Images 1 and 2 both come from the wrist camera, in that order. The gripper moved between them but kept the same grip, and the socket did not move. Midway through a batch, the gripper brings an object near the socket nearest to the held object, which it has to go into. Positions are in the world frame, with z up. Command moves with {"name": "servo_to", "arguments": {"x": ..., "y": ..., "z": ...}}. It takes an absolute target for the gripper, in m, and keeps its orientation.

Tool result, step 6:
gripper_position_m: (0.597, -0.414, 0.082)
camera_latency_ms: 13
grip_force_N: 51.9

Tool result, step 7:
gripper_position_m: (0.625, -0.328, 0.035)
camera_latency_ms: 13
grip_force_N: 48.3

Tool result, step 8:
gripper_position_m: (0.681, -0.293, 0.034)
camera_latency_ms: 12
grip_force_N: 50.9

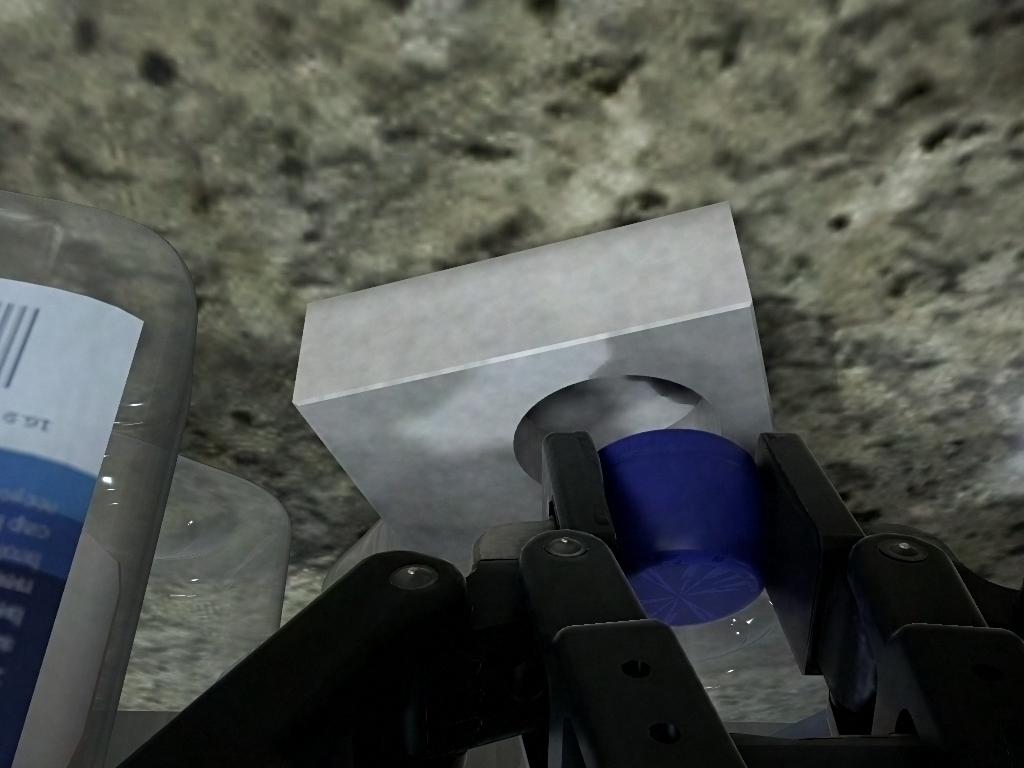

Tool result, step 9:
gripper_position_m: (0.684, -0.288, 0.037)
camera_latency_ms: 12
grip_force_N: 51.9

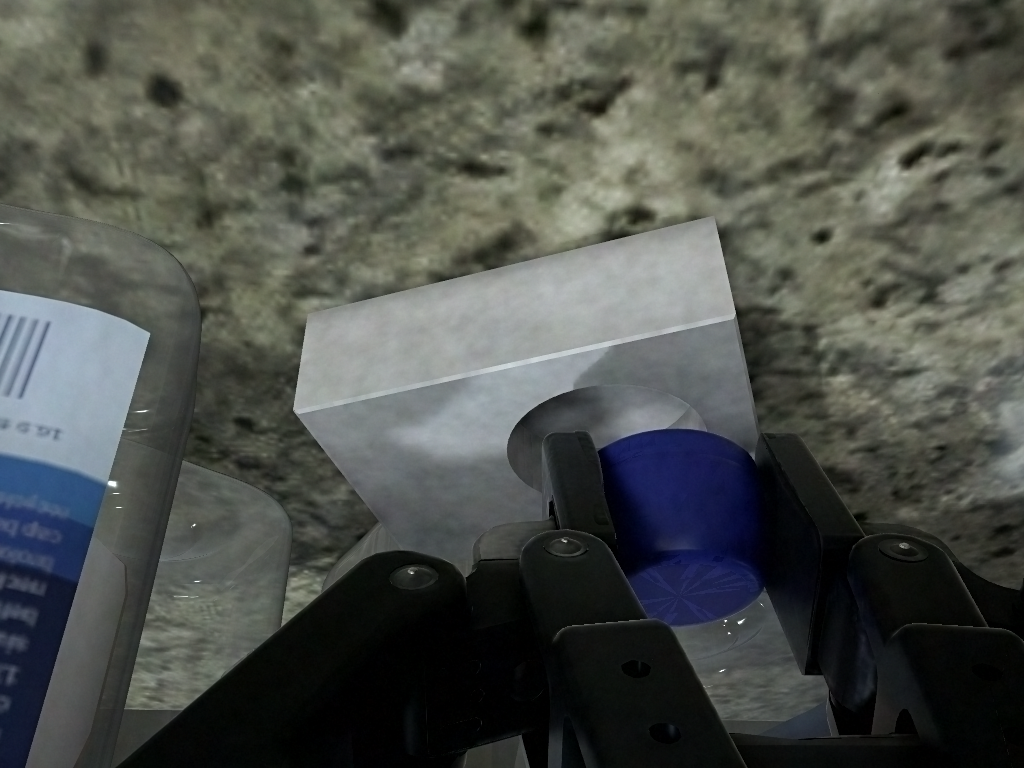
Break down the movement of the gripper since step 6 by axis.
(0.087, 0.126, -0.045)
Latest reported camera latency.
12 ms
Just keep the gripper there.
{"name": "servo_to", "arguments": {"x": 0.684, "y": -0.288, "z": 0.037}}
